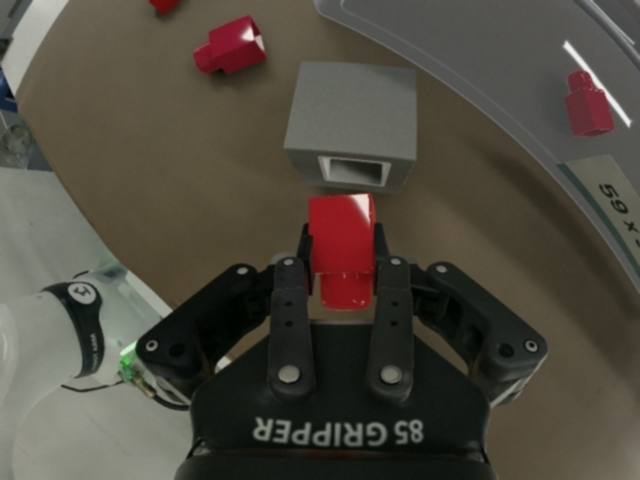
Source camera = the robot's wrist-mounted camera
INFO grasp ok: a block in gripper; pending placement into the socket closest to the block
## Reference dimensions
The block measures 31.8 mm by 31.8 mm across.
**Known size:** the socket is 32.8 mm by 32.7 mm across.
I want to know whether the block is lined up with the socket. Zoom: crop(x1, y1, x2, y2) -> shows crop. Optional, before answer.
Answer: crop(270, 130, 510, 370)
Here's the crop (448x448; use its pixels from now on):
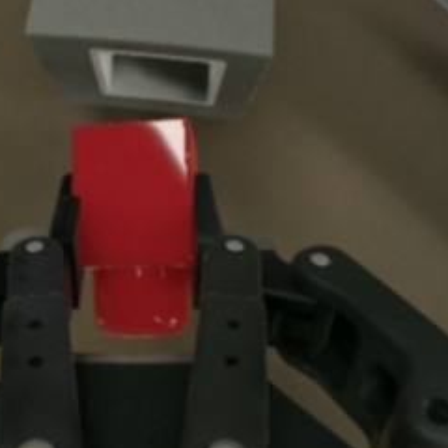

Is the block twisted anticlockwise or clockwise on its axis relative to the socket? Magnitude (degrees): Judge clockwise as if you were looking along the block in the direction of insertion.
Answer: 7.9 degrees anticlockwise

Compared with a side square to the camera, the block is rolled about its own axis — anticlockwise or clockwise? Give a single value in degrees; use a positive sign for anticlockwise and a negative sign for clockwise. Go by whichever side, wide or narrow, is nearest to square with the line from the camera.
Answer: 9.1

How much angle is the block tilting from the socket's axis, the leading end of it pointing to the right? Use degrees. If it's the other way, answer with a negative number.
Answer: -7.8

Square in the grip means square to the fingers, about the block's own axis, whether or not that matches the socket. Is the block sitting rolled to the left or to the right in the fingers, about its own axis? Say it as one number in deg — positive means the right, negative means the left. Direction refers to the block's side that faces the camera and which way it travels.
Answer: -9.5

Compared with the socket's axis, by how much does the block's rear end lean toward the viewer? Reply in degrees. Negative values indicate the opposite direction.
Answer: 1.6

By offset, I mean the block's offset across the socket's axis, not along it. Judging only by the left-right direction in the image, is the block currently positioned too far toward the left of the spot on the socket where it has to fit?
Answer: Yes

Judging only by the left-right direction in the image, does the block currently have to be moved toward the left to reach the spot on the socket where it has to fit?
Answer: No

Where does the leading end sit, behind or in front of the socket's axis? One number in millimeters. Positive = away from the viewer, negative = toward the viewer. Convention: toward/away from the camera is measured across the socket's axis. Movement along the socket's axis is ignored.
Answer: 2.0

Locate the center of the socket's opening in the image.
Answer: [157, 79]

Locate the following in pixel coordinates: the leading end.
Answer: [138, 137]

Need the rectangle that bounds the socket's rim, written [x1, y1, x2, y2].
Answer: [97, 52, 217, 102]

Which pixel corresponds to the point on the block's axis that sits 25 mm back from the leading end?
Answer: [140, 222]

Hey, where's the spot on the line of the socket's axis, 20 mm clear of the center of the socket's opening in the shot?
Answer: [150, 143]

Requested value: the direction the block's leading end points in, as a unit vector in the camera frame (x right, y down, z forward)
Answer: [0.00, -0.99, 0.16]

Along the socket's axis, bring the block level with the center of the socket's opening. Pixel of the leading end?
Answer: [145, 80]

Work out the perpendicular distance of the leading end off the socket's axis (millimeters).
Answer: 4.1
